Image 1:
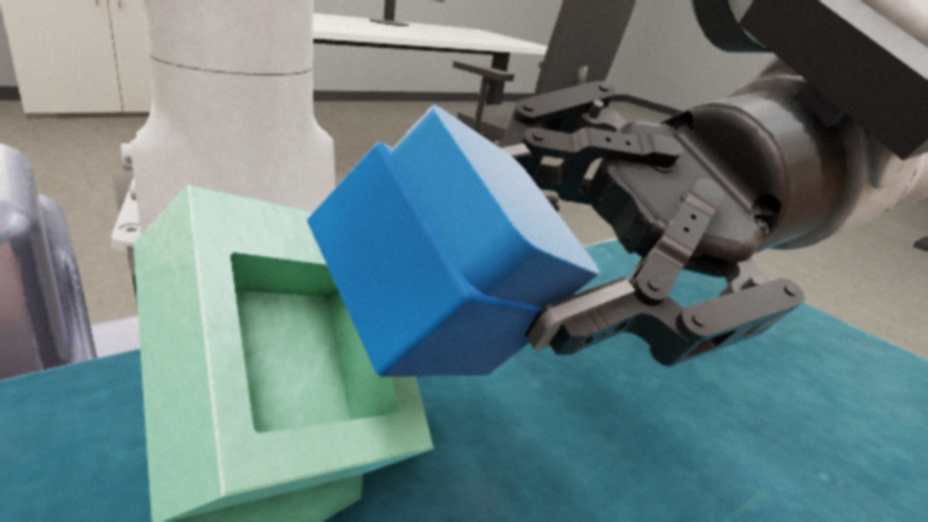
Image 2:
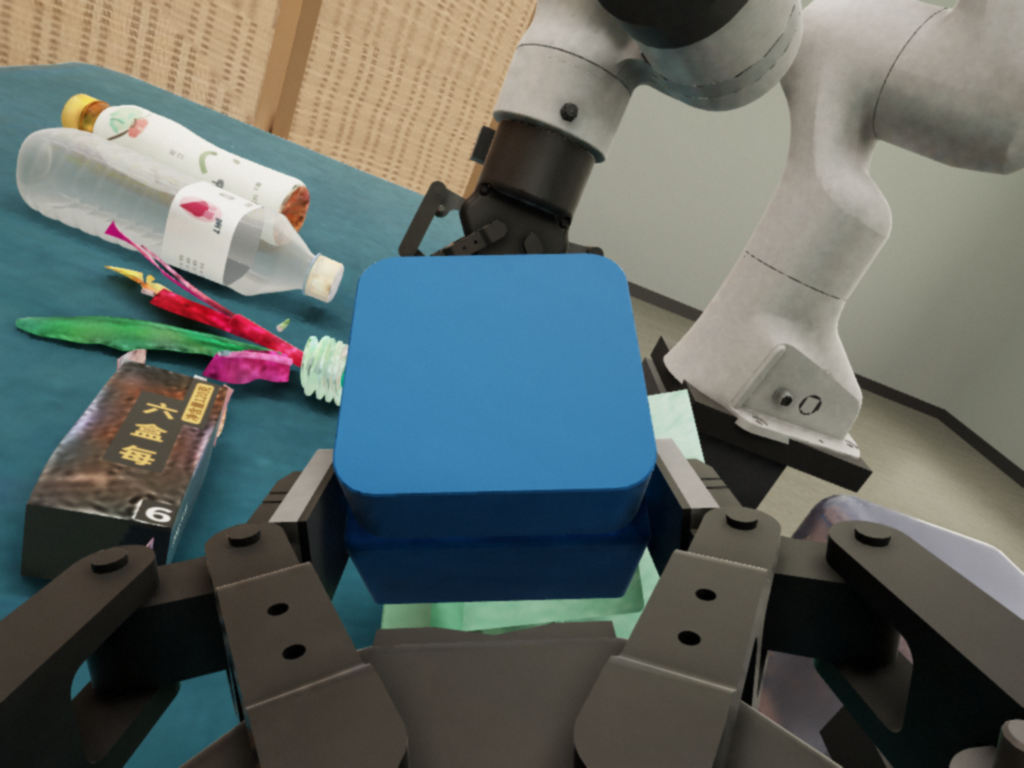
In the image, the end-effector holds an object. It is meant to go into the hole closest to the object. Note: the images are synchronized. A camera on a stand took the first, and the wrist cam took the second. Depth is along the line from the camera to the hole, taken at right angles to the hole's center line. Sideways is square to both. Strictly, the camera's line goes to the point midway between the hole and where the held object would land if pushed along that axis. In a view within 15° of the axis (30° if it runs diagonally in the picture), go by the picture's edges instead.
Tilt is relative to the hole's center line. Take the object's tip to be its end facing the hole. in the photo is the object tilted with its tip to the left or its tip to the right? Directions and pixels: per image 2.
left
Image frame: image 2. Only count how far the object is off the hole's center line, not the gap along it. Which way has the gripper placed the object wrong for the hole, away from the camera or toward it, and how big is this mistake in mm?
Toward the camera, 7.7 mm.
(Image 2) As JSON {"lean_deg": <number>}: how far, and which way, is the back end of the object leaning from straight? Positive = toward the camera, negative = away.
{"lean_deg": 11}
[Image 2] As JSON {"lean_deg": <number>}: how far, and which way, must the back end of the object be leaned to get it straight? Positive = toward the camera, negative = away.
{"lean_deg": -11}
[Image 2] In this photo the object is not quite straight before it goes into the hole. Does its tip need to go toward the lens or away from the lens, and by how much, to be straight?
Toward the lens, 11°
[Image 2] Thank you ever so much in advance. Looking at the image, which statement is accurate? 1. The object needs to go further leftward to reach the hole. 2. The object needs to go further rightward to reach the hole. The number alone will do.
2
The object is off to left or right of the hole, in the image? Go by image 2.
Left
